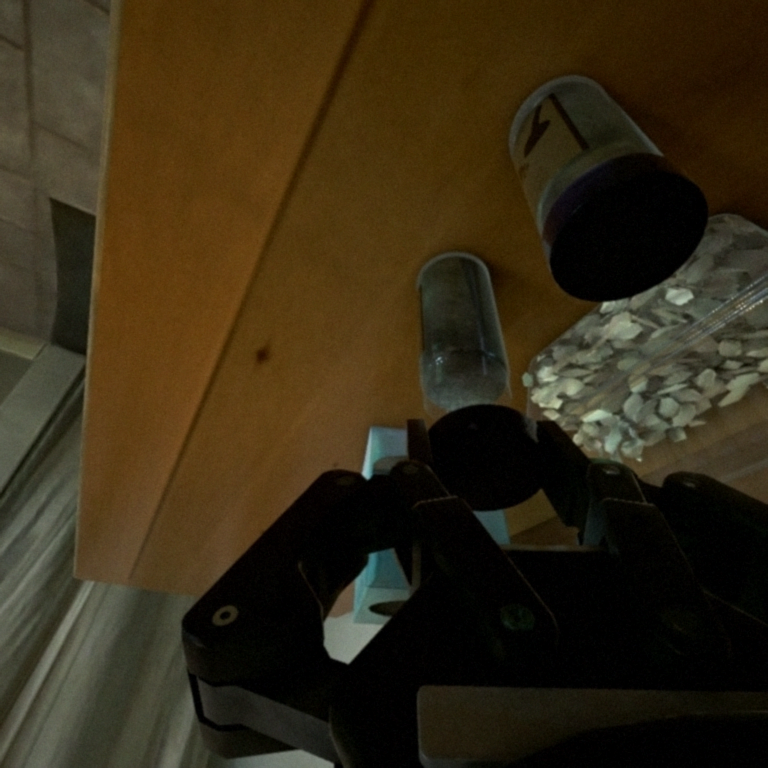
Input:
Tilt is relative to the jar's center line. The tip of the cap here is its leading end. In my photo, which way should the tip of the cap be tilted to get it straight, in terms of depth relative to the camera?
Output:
Toward the camera
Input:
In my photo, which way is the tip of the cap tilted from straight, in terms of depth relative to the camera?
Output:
Away from the camera
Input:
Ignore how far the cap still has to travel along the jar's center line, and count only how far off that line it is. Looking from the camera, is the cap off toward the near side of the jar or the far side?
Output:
Near side
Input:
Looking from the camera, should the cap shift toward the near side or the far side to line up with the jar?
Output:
Far side
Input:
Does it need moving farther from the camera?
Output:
Yes.
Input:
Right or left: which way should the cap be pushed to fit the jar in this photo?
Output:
It should be pushed to the left.
